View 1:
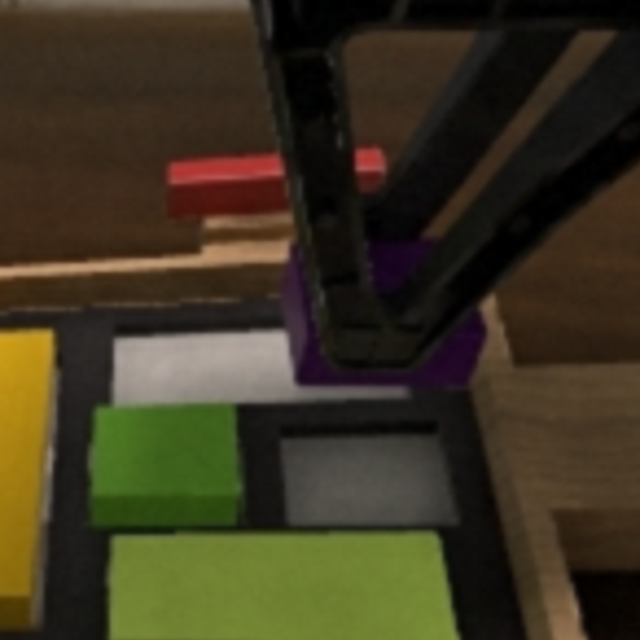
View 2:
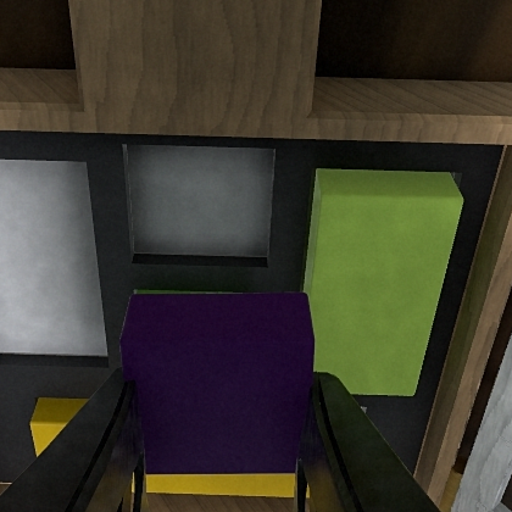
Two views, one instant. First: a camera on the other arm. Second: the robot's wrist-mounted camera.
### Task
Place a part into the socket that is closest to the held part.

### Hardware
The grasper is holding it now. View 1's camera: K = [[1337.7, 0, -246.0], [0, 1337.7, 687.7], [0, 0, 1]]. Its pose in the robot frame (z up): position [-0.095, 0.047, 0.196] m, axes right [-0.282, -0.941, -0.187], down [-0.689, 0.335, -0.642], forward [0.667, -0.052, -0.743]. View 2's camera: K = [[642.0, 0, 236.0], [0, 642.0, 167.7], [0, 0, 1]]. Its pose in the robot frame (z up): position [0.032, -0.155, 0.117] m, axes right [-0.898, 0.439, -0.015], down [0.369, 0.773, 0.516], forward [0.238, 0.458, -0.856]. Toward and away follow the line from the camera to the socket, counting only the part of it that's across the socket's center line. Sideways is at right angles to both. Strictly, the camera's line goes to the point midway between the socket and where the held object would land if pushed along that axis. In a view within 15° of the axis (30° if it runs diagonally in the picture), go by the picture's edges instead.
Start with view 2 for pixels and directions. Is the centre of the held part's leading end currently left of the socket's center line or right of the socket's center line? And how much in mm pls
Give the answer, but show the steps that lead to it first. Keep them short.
Leading end at [221, 359], socket at [199, 209]
Gap along the axis ≈ 35.2 mm
Pushed straight in, it lands at [227, 229]
Its miss has a component of 29.1 px right
Scale that way ≈ 4.83 px/mm
Offset = 29.1 / 4.83 = 6.0 mm
Final answer: Right, 6.0 mm
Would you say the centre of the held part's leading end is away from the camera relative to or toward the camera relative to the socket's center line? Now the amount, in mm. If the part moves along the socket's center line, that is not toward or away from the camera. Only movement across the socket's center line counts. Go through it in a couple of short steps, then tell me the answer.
View 2: leading end at [221, 359], socket at [199, 209]
View 1: leading end at [369, 338], socket at [365, 471]
Let g be the gap along the axis, d the offset away from view 2's camera, and s the offset to the right in view 2
s ≈ 6.0 mm
In view 2 it looks 23.7 mm out along the axis: 0.57 g + 0.82 d - 0.03 s = 23.7
In view 1 it looks 22.4 mm out along the axis: 0.76 g - 0.1 d - 0.64 s = 22.4
Solving: g = 35.1 mm, d = 4.7 mm
Final answer: Away, 4.7 mm
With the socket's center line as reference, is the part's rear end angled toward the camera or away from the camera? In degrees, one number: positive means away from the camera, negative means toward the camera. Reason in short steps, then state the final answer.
If it were straight, the part would be seen about 48° from end-on
It's seen about 43° from end-on
Its rear end leans 48 - 43 = 5° toward the camera, so its leading end points away from the camera
Final answer: -5
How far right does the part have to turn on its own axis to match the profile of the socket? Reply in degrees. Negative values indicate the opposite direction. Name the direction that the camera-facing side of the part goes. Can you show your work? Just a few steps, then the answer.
Across its leading end, its midline runs from [137, 359] to [305, 358]
Matched to the socket, that would run from [137, 357] to [304, 360]
So it's rolled about 2° left
Final answer: 2
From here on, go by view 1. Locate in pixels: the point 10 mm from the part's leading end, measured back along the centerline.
[384, 288]
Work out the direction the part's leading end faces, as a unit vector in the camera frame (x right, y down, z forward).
[0.11, 0.63, 0.77]
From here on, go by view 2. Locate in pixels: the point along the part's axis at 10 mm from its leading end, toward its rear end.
[219, 406]
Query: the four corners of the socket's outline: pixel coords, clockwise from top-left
[121, 143], [276, 148], [268, 267], [131, 264]
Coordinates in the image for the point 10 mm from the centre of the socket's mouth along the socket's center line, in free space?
[196, 239]
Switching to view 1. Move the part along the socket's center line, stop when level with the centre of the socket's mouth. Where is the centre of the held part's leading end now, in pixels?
[340, 492]
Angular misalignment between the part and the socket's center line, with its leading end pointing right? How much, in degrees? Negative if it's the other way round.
-5
